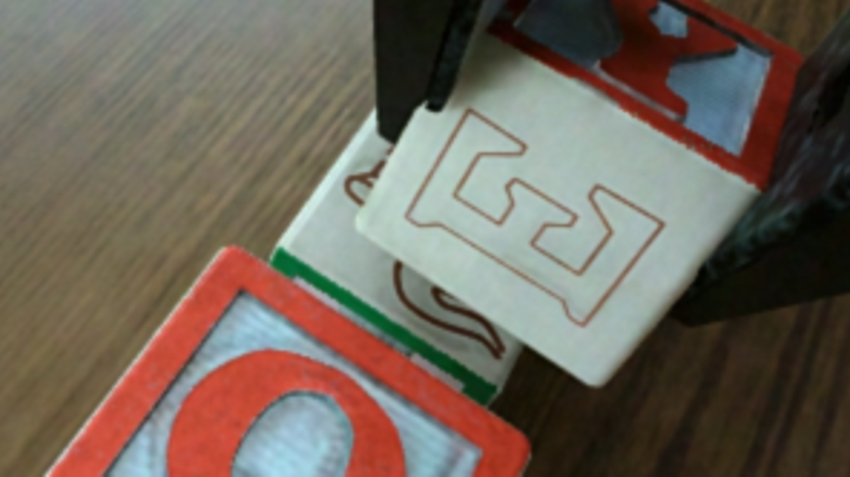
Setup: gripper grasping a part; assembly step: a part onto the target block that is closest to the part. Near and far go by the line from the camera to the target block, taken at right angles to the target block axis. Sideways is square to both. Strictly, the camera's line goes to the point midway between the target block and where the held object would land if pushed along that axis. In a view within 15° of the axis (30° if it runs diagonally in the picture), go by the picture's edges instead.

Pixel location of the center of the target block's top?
[442, 224]

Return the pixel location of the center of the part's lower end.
[512, 236]

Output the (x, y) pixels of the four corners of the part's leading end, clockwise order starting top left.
[443, 110], [660, 242], [599, 396], [347, 230]

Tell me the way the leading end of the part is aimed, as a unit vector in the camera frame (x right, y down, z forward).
[-0.27, 0.75, 0.60]

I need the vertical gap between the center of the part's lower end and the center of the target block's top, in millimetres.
4.7 mm

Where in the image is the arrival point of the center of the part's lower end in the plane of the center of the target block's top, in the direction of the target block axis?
[498, 256]

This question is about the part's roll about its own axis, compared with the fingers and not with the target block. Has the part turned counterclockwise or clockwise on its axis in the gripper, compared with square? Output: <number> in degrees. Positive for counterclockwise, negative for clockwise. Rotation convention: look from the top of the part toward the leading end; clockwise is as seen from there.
-1.5

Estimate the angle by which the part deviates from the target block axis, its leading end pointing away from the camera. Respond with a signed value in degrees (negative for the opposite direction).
-16.1

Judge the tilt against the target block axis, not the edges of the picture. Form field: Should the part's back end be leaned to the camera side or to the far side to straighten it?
The back end should be leaned 16.1° to the camera side.

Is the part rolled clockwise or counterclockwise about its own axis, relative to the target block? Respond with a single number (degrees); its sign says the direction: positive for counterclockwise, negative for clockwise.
-1.4

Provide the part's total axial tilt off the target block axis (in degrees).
16.1°
